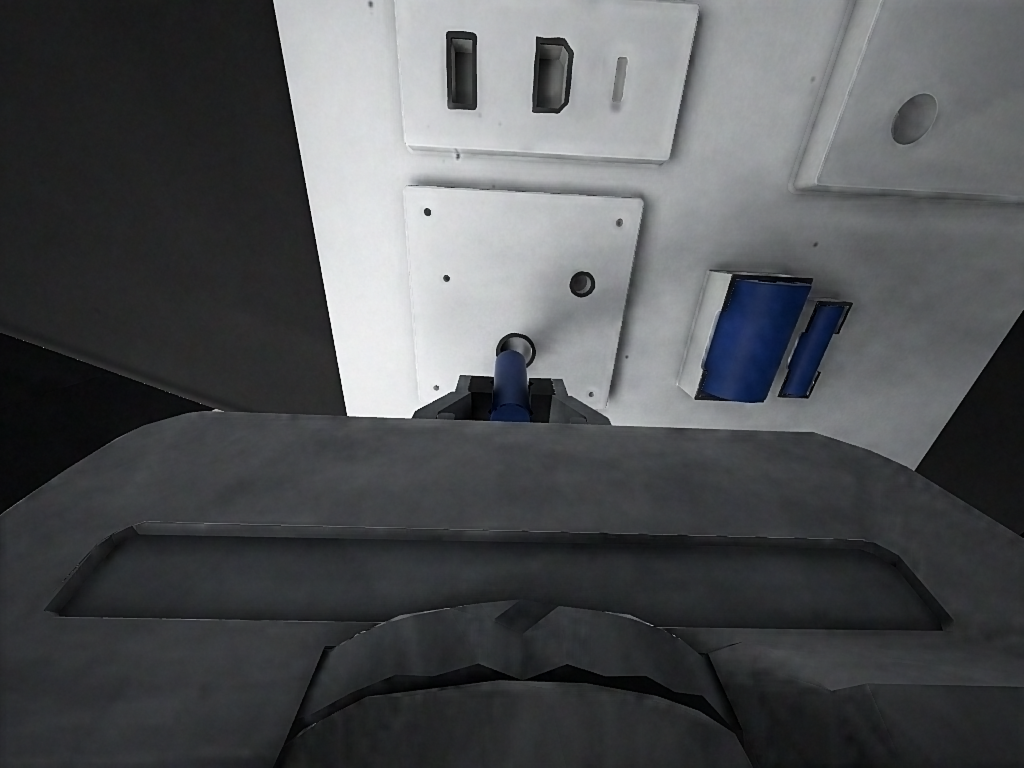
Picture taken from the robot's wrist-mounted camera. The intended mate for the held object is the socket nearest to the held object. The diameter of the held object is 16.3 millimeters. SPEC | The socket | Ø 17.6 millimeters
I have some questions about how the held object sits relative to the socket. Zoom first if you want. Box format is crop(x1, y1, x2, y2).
crop(440, 310, 560, 430)
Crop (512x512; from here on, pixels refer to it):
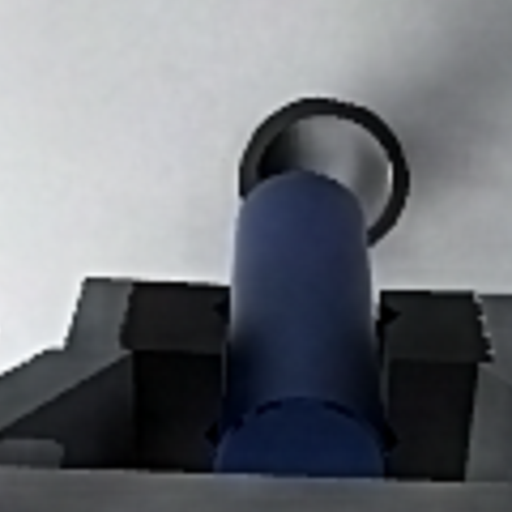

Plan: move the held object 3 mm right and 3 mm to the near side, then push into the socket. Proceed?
No. Tilt the held object's tail end 6.8° to the near side, pivoting on its leading end. Then make that move, and slide it straight in.

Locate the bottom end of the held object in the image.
x=301, y=229

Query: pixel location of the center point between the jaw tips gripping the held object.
x=301, y=339

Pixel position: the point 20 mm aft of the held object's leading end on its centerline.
x=301, y=310

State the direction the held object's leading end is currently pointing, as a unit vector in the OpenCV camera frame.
[-0.01, -0.51, 0.86]

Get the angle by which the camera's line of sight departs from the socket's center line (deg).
18.3°

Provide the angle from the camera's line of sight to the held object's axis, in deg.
27.0°

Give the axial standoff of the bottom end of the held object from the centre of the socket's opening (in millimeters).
9 mm

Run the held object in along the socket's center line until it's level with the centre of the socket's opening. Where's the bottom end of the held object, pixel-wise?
x=300, y=204
